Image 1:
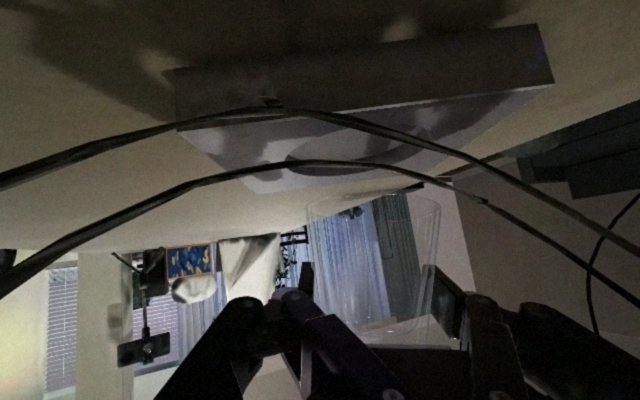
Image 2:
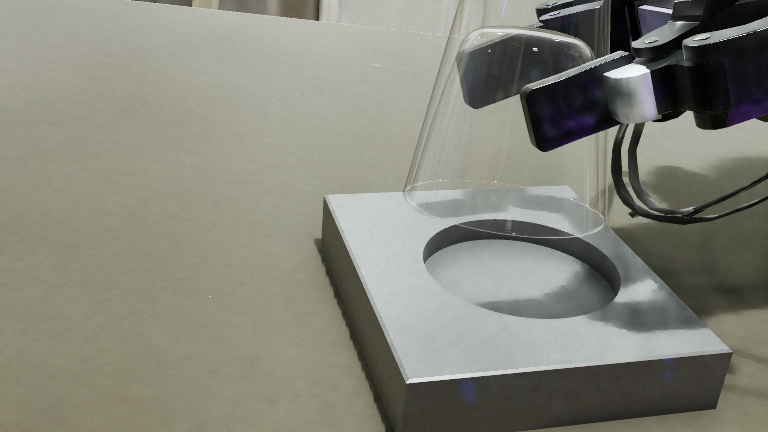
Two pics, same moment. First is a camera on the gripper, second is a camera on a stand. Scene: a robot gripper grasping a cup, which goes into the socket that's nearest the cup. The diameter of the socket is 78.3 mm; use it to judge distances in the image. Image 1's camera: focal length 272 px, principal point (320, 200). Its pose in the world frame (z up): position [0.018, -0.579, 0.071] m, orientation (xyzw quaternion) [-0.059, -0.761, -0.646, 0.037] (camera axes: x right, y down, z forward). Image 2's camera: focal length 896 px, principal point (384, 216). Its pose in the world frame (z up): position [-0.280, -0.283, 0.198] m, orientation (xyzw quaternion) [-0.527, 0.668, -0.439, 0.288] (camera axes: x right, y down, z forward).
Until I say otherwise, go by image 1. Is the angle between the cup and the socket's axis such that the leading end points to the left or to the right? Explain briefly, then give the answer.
Leading end at (370, 210)
50 mm back along its center line: (370, 301)
If it were straight, that would be at (384, 299)
The difference has a component of 14.0 px to the left
At about 1.86 px/mm, that's 14.0 / 1.86 = 7.5 mm
Its tail end leans asin(7.5 / 50) = 9° that way, so its leading end points to the right
Answer: right
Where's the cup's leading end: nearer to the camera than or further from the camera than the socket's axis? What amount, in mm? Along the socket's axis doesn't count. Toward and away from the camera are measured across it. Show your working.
Image 1: leading end at (370, 210), socket at (355, 156)
Image 2: leading end at (503, 206), socket at (520, 264)
Let g be the gap along the axis, d the offset away from image 1's camera, and s the offset to the right in image 1
s ≈ 3.0 mm
In image 1 it looks 32.1 mm out along the axis: 0.95 g + 0.3 d = 32.1
In image 2 it looks -9.9 mm across the axis (right is positive): -0.8 d + 0.6 s = -9.9
Solving: g = 29.2 mm, d = 14.6 mm
Answer: further, 14.6 mm
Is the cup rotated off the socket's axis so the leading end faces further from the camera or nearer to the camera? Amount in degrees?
further, 6 degrees
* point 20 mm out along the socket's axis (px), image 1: (361, 191)
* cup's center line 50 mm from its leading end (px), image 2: (524, 72)
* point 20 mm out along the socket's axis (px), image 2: (528, 219)
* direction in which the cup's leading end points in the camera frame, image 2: [-0.11, 0.95, 0.28]
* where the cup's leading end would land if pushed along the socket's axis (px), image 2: (493, 273)
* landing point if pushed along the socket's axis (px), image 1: (362, 162)
